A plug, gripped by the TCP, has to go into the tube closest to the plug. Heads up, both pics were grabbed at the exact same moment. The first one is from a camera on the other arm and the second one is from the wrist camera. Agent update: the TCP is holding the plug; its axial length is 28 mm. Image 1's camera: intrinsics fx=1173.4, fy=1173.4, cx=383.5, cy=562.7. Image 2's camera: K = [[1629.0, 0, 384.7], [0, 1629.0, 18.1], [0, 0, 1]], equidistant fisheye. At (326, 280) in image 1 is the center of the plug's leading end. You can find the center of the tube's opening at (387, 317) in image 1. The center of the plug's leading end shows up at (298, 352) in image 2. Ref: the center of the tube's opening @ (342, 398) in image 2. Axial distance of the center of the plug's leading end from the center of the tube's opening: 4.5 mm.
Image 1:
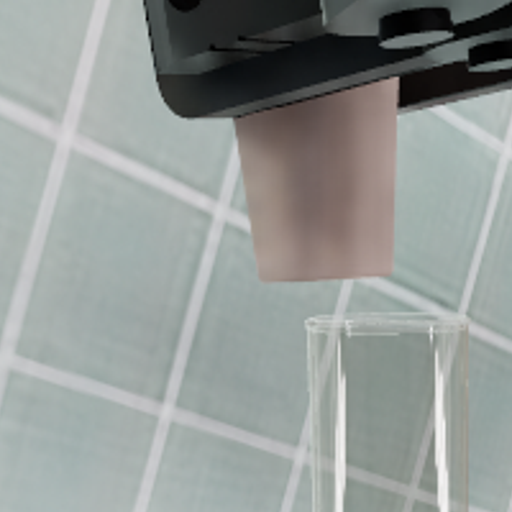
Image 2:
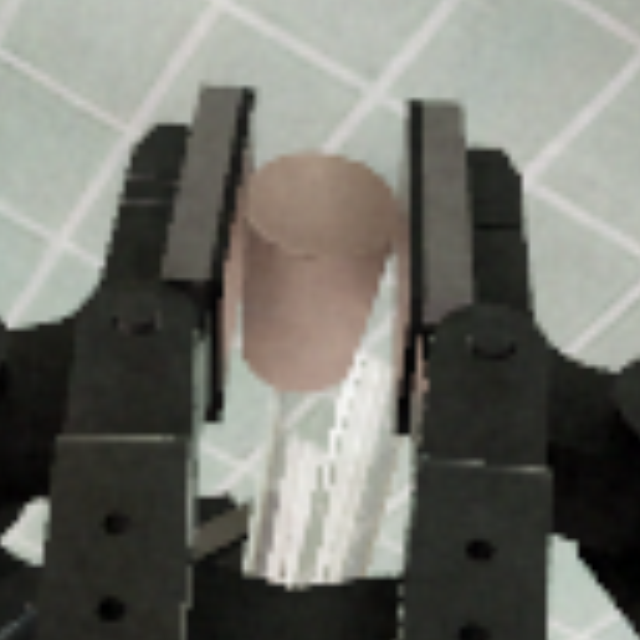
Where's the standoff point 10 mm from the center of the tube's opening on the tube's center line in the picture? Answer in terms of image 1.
(386, 229)
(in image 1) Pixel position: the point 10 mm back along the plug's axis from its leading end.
(320, 189)
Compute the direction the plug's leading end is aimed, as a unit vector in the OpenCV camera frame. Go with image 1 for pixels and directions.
[0.06, 0.97, 0.23]
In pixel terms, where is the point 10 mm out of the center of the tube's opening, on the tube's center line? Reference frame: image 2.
(352, 352)
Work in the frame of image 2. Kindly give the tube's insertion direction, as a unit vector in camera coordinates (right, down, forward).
[-0.15, 0.77, 0.62]
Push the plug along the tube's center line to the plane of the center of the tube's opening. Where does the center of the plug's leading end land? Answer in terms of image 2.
(294, 372)
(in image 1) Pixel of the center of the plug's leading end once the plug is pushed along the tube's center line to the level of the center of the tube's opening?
(327, 320)
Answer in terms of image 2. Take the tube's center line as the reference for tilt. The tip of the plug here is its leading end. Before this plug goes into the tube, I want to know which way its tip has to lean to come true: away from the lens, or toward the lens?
Away from the lens
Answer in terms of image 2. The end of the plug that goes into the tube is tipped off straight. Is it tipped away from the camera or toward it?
toward
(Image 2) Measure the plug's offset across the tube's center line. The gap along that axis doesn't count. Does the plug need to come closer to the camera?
Yes.
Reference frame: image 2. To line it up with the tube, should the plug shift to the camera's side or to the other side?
the camera's side
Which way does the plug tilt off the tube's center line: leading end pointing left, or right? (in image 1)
Right
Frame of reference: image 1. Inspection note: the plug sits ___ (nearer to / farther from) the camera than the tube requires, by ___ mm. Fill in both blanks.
Nearer to, 2.7 mm
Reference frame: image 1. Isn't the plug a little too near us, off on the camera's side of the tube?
Yes
